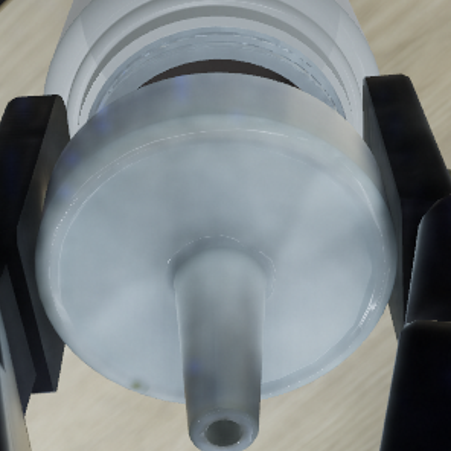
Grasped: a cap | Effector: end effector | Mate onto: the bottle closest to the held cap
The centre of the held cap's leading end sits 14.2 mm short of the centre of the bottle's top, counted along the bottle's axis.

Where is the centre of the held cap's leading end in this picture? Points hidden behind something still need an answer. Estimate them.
(219, 222)

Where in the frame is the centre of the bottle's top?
(219, 168)

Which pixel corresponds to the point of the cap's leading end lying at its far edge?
(225, 351)

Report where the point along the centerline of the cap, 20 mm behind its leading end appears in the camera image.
(221, 334)

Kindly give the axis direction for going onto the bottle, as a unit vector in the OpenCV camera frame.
[-0.13, -0.44, 0.89]

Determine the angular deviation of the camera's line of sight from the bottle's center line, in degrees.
26 deg

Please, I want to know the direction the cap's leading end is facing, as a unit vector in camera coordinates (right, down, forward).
[-0.12, -0.52, 0.85]

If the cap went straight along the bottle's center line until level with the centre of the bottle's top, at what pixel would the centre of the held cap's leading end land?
(217, 169)

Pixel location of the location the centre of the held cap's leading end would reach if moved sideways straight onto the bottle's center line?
(222, 221)

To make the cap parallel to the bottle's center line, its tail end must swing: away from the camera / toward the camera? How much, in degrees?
toward, 5 deg

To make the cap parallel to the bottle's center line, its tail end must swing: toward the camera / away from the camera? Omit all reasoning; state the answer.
toward

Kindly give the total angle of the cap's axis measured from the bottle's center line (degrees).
5 deg
